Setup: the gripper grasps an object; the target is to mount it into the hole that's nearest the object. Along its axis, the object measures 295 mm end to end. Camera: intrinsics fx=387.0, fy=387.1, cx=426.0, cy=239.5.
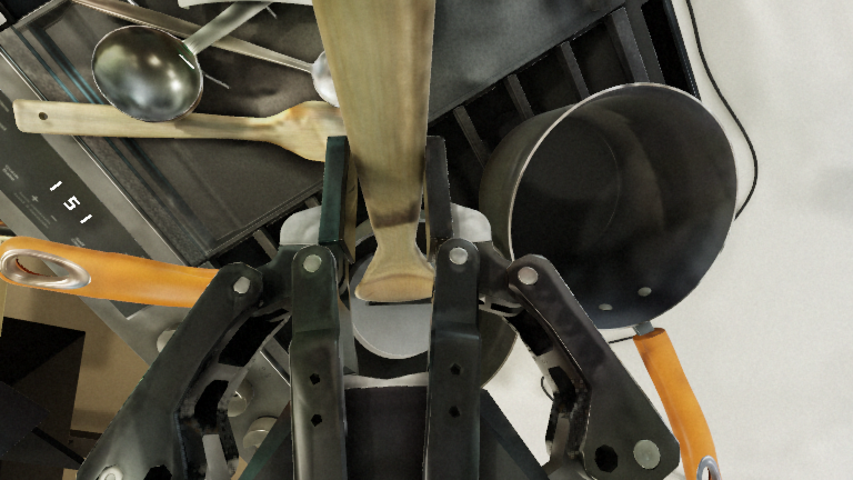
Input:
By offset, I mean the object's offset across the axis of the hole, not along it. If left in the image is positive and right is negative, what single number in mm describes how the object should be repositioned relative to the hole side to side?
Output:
-3.6 mm
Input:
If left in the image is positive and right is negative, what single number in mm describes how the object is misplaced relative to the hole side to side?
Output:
+3.6 mm
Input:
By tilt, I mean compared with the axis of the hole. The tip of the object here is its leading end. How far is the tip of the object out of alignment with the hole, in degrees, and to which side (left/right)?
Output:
11 degrees, right
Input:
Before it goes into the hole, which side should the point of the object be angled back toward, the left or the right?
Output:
It should be angled back toward the left.
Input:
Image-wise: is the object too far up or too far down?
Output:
Too far down
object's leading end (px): (401, 298)
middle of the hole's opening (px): (403, 299)
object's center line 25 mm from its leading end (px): (400, 291)
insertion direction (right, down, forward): [-0.23, 0.35, 0.91]
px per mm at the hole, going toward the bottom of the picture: 1.2
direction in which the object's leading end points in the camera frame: [-0.04, 0.37, 0.93]
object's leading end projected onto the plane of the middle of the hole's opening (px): (398, 302)
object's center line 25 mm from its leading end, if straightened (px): (406, 291)
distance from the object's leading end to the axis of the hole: 4.4 mm
